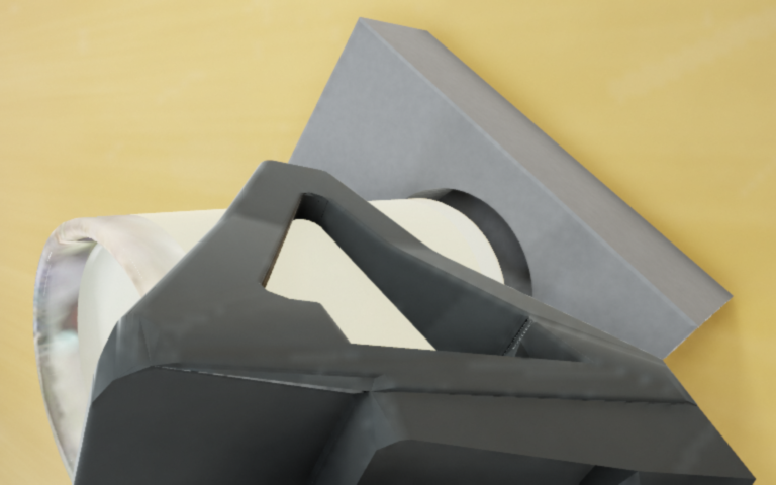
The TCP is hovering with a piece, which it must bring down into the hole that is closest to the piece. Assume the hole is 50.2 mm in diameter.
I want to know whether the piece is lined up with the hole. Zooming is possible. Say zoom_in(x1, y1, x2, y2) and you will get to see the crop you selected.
zoom_in(270, 30, 640, 400)
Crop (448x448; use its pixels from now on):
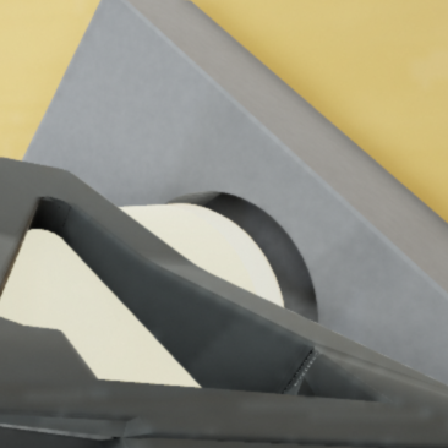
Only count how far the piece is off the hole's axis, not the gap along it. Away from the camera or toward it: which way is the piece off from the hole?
away
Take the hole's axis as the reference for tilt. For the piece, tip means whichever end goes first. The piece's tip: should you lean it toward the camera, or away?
away
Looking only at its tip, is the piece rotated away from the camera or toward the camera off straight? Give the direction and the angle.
Toward the camera, 3°
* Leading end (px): [195, 313]
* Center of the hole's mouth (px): [211, 308]
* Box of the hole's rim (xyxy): [123, 190, 318, 422]
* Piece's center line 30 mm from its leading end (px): [94, 343]
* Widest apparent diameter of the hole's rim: 236 px
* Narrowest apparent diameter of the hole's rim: 189 px
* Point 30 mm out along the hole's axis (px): [118, 337]
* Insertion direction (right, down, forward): [0.64, -0.13, 0.76]
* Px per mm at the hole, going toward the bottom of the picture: 4.7
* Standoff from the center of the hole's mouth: 2.2 mm
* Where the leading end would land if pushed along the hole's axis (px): [201, 311]
